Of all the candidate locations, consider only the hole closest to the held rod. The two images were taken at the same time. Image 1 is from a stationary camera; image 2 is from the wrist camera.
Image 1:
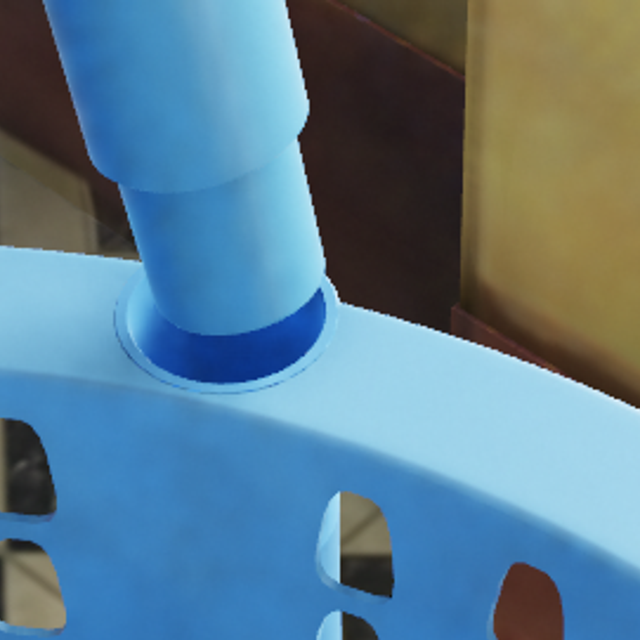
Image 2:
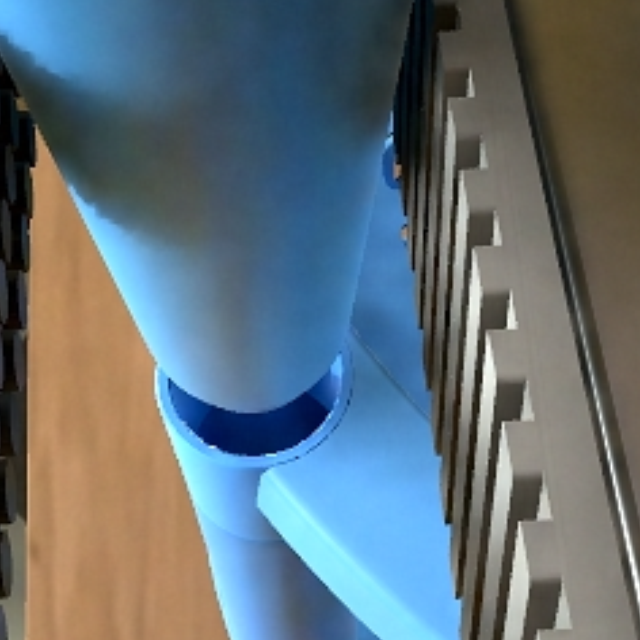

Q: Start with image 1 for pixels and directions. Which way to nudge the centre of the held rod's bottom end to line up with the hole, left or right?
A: Left

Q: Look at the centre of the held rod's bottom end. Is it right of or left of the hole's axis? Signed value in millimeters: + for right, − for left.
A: +2

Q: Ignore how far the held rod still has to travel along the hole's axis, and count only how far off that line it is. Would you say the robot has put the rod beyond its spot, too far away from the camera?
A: No

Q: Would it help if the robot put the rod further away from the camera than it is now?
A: Yes

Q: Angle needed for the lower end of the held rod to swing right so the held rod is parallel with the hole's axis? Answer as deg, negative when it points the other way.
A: -10

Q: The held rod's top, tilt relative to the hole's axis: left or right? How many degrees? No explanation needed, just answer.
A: 10° left

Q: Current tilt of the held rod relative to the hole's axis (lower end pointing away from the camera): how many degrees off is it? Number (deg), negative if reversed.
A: -10

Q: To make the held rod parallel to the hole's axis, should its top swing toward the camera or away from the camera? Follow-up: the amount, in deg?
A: 10° toward

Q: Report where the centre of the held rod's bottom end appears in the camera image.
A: (240, 284)

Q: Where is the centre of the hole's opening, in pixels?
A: (226, 312)

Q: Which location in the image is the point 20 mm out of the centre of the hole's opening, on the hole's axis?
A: (217, 162)

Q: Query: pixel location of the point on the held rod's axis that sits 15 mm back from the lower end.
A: (206, 157)

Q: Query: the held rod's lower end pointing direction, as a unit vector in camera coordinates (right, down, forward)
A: [0.17, 0.77, 0.61]

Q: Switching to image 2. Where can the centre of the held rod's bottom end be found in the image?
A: (250, 337)

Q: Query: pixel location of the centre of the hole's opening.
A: (255, 374)

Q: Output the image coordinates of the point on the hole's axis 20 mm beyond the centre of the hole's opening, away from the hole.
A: (243, 301)

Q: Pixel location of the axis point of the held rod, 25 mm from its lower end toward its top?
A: (244, 293)

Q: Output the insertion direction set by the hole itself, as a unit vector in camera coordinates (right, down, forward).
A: [0.03, 0.38, 0.92]

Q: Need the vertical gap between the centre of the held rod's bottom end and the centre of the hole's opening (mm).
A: 5

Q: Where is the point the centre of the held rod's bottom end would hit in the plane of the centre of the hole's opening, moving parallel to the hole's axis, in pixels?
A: (253, 356)

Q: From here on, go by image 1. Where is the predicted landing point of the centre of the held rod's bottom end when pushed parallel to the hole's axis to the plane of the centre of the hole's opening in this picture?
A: (242, 323)
